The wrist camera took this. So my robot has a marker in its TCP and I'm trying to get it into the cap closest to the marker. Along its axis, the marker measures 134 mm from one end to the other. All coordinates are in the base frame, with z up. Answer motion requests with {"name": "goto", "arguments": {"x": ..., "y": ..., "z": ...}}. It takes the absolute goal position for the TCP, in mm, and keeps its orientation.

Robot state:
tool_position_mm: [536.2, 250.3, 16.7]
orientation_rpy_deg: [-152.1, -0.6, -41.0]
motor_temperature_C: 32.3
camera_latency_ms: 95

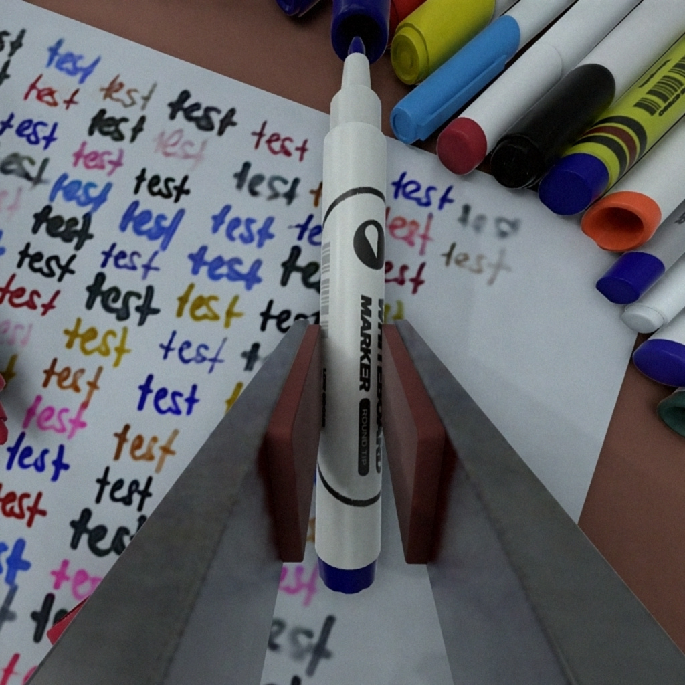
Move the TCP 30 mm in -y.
{"name": "goto", "arguments": {"x": 536.2, "y": 220.3, "z": 16.7}}
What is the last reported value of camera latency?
95 ms
